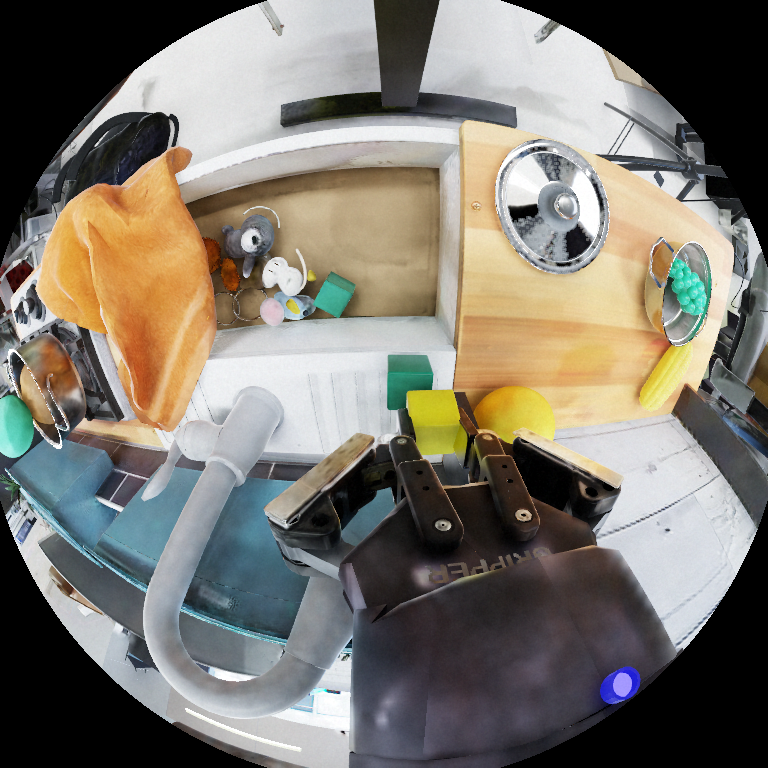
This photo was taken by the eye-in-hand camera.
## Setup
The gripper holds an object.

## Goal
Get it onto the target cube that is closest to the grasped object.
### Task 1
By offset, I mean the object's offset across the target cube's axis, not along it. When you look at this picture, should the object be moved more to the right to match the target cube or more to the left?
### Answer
left
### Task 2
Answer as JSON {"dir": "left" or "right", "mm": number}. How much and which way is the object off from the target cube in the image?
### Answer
{"dir": "right", "mm": 10}
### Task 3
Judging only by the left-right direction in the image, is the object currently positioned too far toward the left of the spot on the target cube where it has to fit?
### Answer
No
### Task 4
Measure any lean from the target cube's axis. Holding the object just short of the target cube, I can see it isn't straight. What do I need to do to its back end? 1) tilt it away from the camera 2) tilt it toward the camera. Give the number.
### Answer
2
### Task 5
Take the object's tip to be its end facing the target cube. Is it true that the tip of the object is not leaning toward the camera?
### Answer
No
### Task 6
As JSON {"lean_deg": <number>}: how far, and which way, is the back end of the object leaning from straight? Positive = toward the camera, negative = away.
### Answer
{"lean_deg": -10}
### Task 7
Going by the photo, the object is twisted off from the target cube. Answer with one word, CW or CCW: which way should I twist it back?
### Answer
CW
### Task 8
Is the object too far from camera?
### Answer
Yes
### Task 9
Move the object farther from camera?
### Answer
No
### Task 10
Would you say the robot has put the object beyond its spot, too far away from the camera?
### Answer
Yes
